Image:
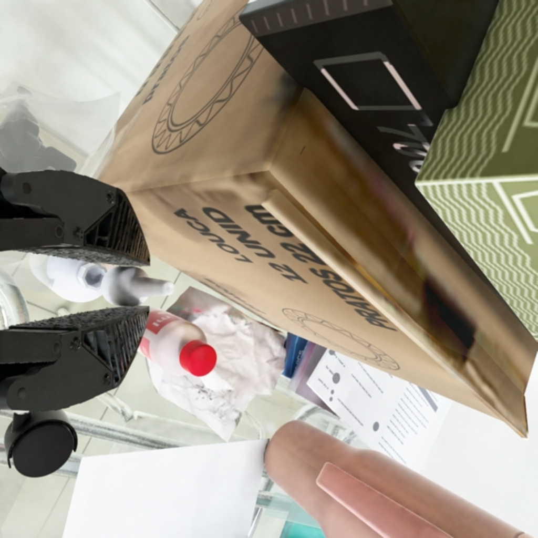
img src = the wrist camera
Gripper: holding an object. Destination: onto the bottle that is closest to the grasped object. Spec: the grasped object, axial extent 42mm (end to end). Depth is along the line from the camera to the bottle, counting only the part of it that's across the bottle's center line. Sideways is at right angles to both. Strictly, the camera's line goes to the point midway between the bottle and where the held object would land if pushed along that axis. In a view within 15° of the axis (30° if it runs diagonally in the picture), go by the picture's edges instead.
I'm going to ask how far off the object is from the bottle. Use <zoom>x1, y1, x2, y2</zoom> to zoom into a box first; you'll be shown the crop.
<zoom>70, 220, 200, 350</zoom>
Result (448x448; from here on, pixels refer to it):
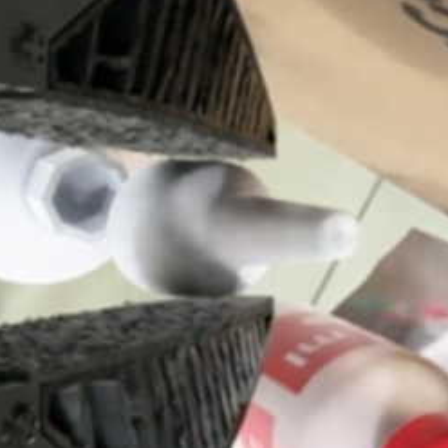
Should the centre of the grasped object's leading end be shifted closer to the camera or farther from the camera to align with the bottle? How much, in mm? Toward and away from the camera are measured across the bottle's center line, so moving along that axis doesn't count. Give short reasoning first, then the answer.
Leading end at (170, 227), bottle at (90, 198)
Gap along the axis ≈ 33.9 mm
Pushed straight on, it lands at (104, 199)
Its miss has a component of 13.4 px farther from the camera
Scale that way ≈ 6.36 px/mm
Offset = 13.4 / 6.36 = 2.1 mm
Final answer: Closer, 2.1 mm
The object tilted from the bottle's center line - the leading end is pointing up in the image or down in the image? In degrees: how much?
Down, 10 degrees
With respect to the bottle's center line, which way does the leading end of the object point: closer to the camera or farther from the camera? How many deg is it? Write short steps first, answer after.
Leading end at (170, 227)
30 mm back along its center line: (287, 232)
If it were straight, that would be at (245, 258)
The difference has a component of 28.8 px farther from the camera
At about 7.52 px/mm, that's 28.8 / 7.52 = 3.8 mm
Its rear end leans asin(3.8 / 30) = 7° that way, so its leading end points closer to the camera
Final answer: Closer, 7 degrees
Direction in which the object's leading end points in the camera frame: [-0.75, 0.01, 0.66]
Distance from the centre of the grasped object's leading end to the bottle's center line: 2.2 mm
